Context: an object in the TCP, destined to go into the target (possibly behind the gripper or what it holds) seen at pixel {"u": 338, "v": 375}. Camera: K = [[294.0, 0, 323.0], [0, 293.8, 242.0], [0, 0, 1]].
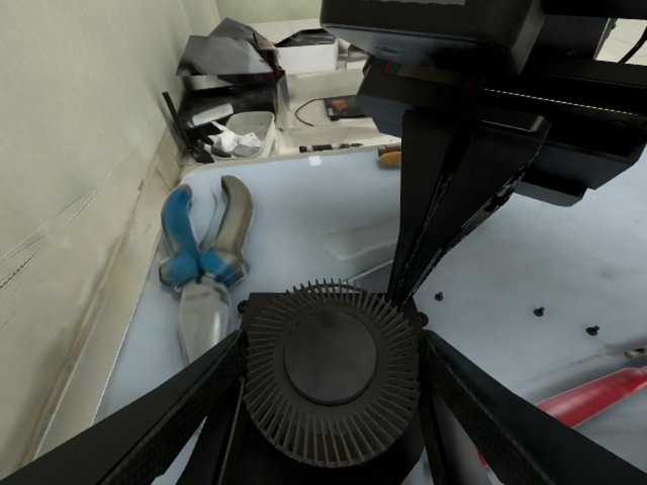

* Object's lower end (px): [330, 357]
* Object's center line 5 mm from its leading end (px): [330, 351]
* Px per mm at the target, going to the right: 2.4
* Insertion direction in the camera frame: [0.06, 0.66, 0.75]
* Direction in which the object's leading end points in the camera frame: [0.04, 0.69, 0.73]
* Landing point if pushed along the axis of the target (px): [333, 383]
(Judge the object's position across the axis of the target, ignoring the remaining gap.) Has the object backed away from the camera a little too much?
No
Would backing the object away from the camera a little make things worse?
No
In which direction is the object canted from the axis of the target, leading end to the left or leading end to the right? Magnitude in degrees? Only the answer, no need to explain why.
Left, 1.0°
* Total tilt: 2.0°
